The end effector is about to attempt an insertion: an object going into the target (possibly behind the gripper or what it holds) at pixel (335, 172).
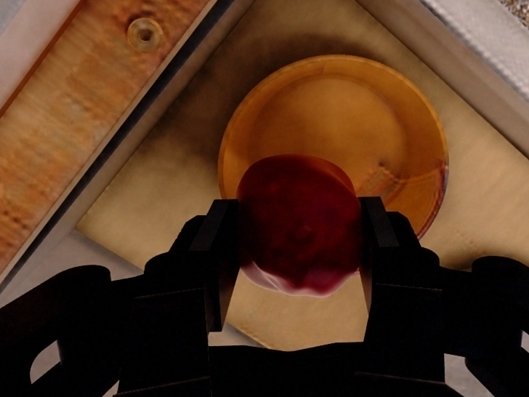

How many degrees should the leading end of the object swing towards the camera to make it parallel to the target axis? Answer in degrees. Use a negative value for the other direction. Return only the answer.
-1

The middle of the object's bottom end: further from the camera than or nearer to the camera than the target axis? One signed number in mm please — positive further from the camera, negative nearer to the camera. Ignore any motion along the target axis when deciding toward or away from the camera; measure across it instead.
6.8

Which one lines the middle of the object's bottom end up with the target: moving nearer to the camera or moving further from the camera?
Nearer

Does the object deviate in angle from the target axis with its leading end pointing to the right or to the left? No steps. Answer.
Left

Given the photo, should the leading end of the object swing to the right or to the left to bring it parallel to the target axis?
Right

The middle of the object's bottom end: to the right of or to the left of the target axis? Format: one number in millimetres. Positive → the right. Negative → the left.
-16.6
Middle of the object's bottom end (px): [294, 208]
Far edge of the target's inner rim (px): [357, 271]
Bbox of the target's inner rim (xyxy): [224, 60, 443, 271]
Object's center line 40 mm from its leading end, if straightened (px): [299, 260]
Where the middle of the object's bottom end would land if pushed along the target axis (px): [294, 201]
